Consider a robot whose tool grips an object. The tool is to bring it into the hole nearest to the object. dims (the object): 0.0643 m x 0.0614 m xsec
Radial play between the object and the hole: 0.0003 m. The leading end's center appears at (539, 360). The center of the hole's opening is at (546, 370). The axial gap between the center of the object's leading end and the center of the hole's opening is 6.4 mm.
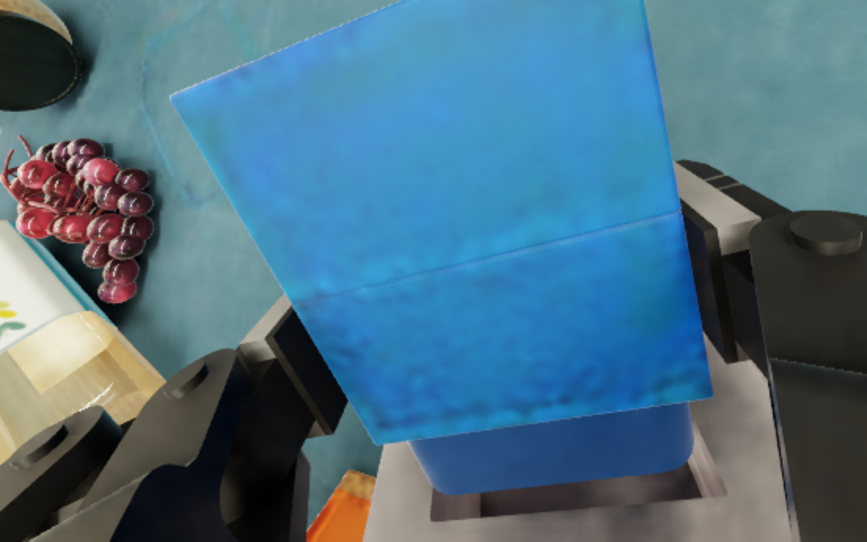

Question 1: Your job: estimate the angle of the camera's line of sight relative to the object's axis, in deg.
42°

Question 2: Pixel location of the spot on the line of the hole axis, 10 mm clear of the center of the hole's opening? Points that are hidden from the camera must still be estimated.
(538, 348)

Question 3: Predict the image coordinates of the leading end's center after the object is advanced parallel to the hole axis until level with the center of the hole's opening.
(544, 374)

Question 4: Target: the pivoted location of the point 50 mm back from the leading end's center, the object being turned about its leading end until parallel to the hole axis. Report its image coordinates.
(486, 224)

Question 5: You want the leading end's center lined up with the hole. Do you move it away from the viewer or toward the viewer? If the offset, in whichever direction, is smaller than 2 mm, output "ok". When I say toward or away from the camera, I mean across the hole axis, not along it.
ok

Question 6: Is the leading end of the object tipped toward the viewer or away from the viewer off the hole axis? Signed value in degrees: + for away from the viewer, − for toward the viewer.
-7

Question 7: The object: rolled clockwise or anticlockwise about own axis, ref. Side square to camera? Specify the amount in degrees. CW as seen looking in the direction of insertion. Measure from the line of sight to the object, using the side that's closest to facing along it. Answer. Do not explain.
clockwise, 11°
